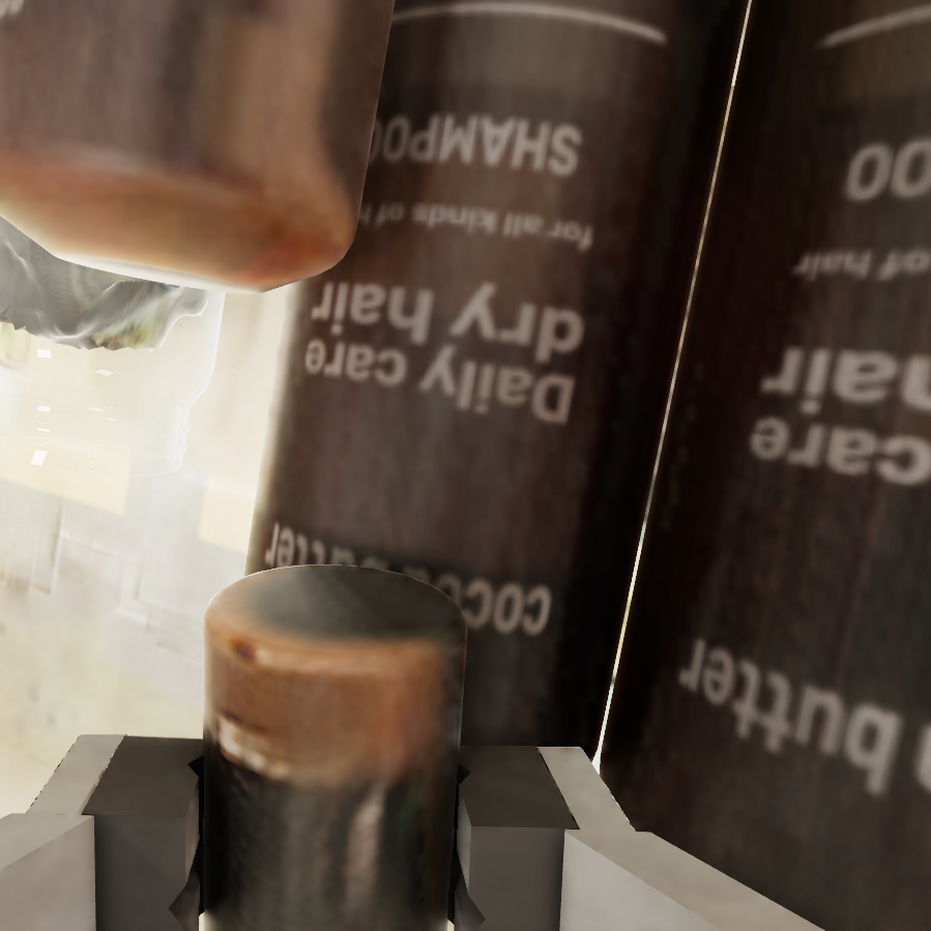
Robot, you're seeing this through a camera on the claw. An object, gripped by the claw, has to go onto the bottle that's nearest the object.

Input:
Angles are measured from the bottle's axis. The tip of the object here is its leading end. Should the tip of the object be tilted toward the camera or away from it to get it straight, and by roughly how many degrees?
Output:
Away from the camera, 3°

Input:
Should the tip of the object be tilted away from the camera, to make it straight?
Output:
Yes

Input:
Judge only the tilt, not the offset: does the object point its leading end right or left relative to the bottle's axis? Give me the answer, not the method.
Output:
Left

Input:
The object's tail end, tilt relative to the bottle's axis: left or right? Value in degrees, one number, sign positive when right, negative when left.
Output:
8

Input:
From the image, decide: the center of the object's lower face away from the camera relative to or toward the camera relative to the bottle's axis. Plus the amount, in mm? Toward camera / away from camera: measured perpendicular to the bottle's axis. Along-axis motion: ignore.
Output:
Toward, 13.4 mm

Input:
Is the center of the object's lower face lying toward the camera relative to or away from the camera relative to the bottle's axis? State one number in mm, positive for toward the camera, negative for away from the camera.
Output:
13.4
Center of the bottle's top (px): (161, 276)
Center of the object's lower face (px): (335, 601)
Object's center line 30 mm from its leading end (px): (326, 861)
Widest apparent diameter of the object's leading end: 264 px
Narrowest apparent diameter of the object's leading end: 98 px
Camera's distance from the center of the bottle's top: 9.1 cm
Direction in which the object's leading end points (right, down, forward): [0.03, -0.99, -0.15]
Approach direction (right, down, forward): [0.15, -0.98, -0.09]
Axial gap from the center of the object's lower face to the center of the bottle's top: 31.3 mm
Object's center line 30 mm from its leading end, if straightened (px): (291, 870)
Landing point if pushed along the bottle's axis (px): (384, 301)
